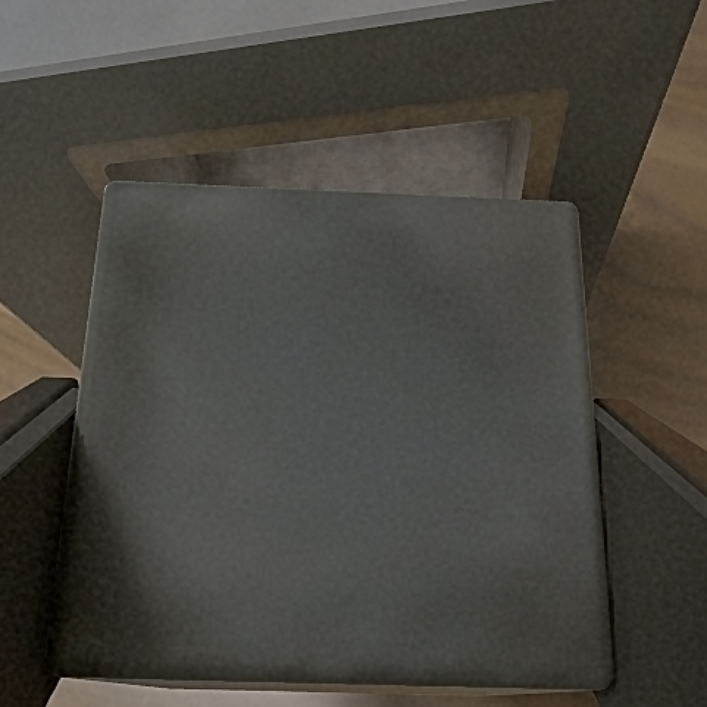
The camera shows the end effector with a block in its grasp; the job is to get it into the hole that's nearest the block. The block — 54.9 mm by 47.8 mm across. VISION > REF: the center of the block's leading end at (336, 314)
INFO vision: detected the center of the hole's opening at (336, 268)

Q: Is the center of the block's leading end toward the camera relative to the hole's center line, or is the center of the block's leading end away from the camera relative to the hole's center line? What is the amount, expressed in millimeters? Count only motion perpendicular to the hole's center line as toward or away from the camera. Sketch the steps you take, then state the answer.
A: Leading end at (336, 314), hole at (336, 268)
Gap along the axis ≈ 12.7 mm
Pushed straight in, it lands at (340, 240)
Its miss has a component of 28.2 px toward the camera
Scale that way ≈ 4.2 px/mm
Offset = 28.2 / 4.2 = 6.7 mm
So: 6.7 mm toward

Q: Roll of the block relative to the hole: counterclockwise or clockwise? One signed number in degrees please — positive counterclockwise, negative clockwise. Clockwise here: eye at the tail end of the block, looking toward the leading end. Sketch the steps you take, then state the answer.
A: Across its leading end, its midline runs from (155, 307) to (515, 321)
Matched to the hole, that would run from (168, 329) to (523, 297)
So it's rolled about 12° clockwise
So: -12

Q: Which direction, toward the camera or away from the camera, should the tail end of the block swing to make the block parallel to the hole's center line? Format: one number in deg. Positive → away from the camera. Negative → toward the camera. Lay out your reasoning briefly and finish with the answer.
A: If it were straight, the block would be seen about 57° from end-on
It's seen about 55° from end-on
Its tail end leans 57 - 55 = 2° toward the camera, so its leading end points away from the camera
So: 2
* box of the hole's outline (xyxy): [99, 114, 534, 354]
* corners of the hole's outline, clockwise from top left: (99, 165), (534, 114), (499, 339), (226, 354)
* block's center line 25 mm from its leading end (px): (332, 468)
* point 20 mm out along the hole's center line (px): (330, 379)
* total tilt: 3 deg
